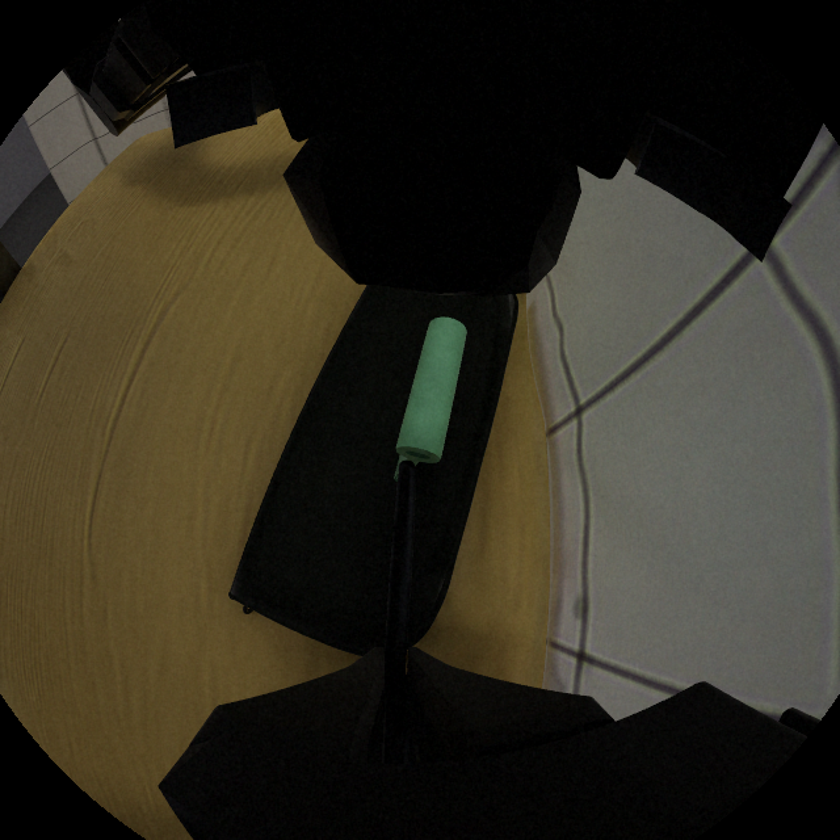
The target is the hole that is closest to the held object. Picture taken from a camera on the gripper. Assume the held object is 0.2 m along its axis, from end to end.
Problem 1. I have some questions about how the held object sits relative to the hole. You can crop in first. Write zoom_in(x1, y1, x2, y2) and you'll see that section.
zoom_in(330, 390, 500, 560)
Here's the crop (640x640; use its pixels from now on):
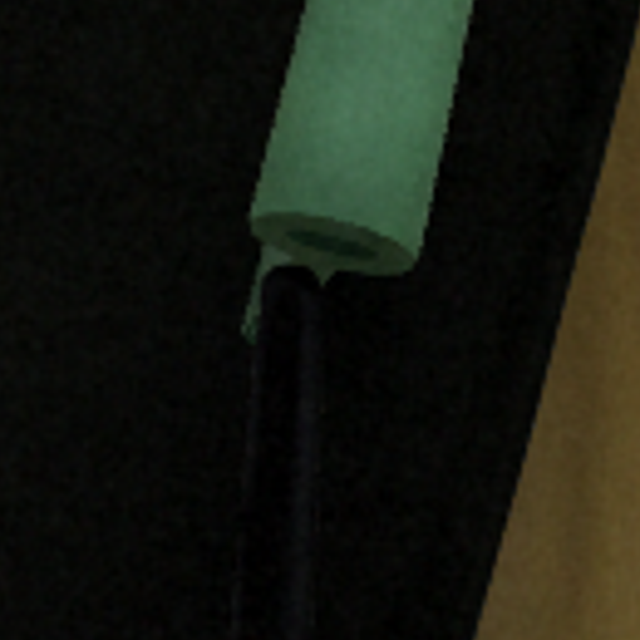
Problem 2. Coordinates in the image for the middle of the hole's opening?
(332, 244)
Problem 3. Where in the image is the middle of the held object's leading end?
(293, 264)
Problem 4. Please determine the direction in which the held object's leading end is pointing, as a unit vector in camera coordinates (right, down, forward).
[0.07, -0.99, 0.10]
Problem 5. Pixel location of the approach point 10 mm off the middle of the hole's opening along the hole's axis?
(302, 368)
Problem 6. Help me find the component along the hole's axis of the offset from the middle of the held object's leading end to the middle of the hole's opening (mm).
2.8 mm
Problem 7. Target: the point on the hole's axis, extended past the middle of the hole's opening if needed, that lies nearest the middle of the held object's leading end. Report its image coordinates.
(323, 279)
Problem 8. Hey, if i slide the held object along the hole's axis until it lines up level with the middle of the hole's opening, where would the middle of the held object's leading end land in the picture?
(301, 229)
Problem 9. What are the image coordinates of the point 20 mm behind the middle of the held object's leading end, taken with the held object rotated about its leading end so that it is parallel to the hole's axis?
(228, 523)
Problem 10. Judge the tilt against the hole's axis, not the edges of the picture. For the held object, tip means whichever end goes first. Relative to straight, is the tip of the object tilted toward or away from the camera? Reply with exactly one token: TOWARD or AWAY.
TOWARD
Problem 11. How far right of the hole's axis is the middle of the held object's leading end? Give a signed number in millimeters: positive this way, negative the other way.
-2.6
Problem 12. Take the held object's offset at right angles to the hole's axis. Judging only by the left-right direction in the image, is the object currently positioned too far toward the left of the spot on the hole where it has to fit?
Yes
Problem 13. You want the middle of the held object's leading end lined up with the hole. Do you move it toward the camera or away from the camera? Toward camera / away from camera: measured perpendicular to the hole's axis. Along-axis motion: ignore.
away
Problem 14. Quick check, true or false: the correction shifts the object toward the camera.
False
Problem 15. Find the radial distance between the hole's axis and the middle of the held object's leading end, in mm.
3.4 mm
